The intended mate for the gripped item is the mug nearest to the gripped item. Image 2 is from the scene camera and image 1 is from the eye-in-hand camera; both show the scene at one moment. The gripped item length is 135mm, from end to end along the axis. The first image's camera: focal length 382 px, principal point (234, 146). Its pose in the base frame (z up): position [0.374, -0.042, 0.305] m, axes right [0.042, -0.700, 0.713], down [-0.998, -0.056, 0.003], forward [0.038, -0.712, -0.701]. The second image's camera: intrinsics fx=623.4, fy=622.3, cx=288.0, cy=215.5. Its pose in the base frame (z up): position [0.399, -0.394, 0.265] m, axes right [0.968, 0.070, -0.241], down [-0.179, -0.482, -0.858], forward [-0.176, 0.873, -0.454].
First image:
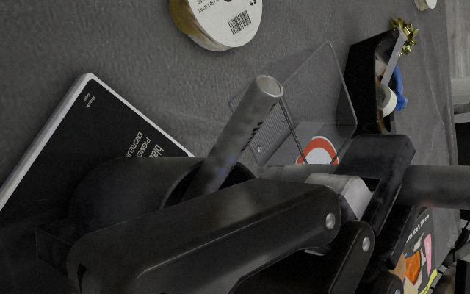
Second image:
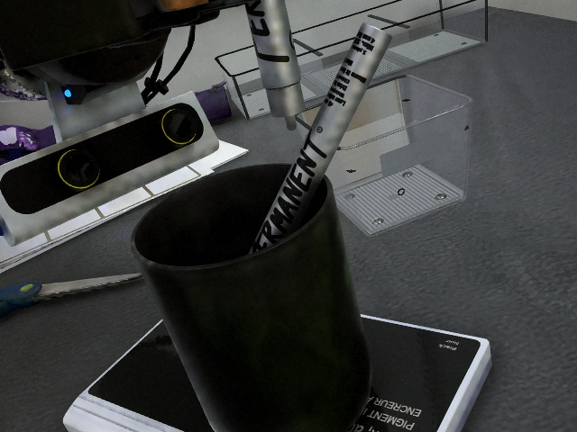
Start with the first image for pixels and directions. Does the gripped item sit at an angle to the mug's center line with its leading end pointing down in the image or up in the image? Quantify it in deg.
down, 1 degree

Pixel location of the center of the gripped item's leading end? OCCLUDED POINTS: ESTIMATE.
(260, 178)

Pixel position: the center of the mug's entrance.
(218, 237)

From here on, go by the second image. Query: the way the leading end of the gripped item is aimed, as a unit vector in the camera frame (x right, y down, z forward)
[0.21, 0.89, 0.40]

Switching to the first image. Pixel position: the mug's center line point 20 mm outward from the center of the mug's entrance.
(247, 244)

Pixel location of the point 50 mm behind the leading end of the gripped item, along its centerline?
(356, 182)

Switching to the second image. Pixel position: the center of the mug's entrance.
(230, 209)

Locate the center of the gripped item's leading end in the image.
(292, 130)

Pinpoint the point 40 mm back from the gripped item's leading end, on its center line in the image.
(268, 20)

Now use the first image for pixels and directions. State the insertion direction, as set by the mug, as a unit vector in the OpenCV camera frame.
[-0.71, 0.00, 0.70]

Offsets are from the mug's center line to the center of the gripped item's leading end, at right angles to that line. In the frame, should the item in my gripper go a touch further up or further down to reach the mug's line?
down

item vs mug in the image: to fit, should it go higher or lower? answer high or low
low

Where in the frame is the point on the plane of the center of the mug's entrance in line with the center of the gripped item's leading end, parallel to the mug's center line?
(220, 175)

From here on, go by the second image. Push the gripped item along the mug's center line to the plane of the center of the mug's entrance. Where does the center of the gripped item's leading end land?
(309, 193)

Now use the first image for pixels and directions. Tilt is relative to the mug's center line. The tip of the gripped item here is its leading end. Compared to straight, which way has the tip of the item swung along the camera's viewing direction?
Away from the camera

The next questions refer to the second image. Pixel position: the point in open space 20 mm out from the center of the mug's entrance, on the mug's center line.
(215, 164)

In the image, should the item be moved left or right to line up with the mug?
Left

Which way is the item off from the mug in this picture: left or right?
right
